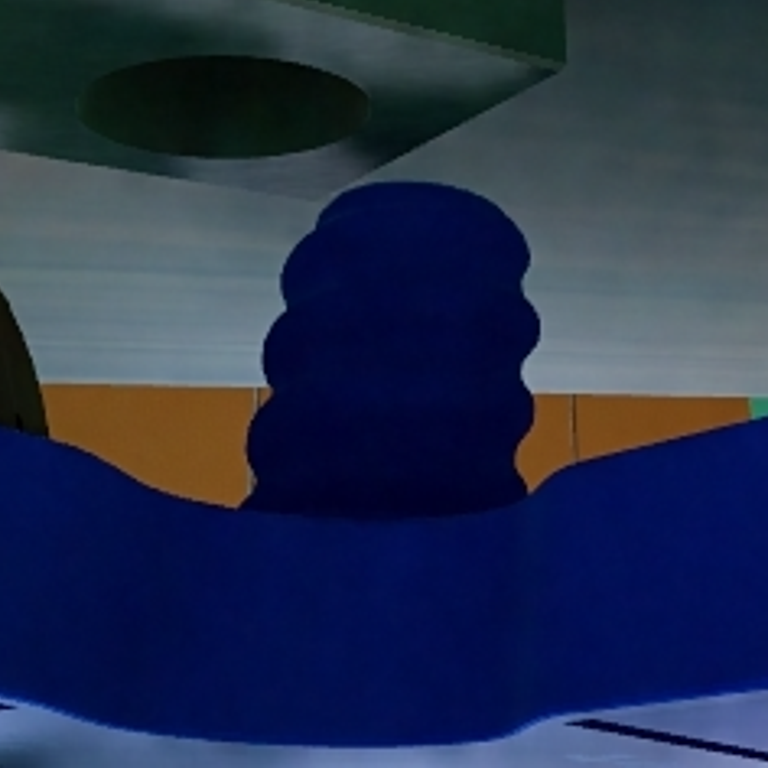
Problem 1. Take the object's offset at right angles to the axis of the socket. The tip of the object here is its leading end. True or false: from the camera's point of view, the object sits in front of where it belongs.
False
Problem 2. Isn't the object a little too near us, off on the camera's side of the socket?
No
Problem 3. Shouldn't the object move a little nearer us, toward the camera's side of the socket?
Yes
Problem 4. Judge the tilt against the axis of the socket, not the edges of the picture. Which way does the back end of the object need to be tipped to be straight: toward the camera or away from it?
The back end needs to be tipped away from the camera.
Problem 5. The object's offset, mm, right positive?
16 mm
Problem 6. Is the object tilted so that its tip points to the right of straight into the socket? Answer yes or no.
yes
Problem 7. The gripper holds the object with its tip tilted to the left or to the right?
The tip is tilted to the right.
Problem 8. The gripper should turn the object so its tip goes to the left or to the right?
So the tip goes to the left.
